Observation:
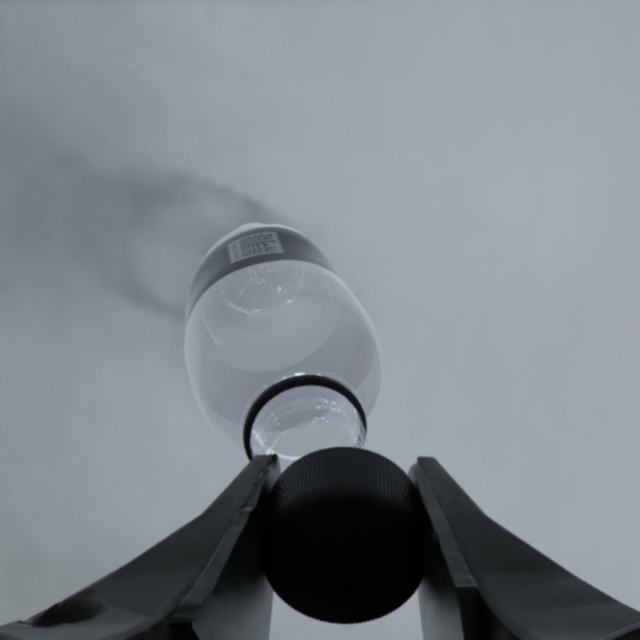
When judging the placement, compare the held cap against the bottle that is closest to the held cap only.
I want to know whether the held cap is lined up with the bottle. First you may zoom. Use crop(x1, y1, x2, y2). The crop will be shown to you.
crop(140, 270, 500, 630)
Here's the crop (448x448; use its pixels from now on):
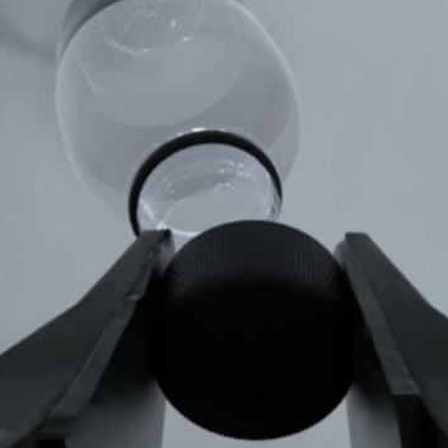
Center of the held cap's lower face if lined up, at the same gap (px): [242, 324]
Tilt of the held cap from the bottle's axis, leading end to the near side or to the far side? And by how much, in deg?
Far side, 3°
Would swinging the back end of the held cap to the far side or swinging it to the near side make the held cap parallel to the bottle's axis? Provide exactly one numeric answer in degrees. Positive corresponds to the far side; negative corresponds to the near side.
3
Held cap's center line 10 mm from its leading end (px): [253, 344]
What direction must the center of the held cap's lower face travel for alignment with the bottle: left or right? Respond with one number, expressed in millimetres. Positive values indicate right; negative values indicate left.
-3
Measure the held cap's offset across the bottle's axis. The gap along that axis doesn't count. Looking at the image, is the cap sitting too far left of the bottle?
No
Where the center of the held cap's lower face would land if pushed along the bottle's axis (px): [228, 224]
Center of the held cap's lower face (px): [254, 302]
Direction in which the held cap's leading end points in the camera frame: [0.04, -0.35, 0.94]
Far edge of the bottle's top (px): [235, 297]
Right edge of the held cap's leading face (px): [348, 283]
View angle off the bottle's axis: 34°
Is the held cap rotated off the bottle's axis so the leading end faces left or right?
Right
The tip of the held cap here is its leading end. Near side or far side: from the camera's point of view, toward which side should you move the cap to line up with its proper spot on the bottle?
Far side
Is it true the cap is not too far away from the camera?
Yes
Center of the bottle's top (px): [218, 243]
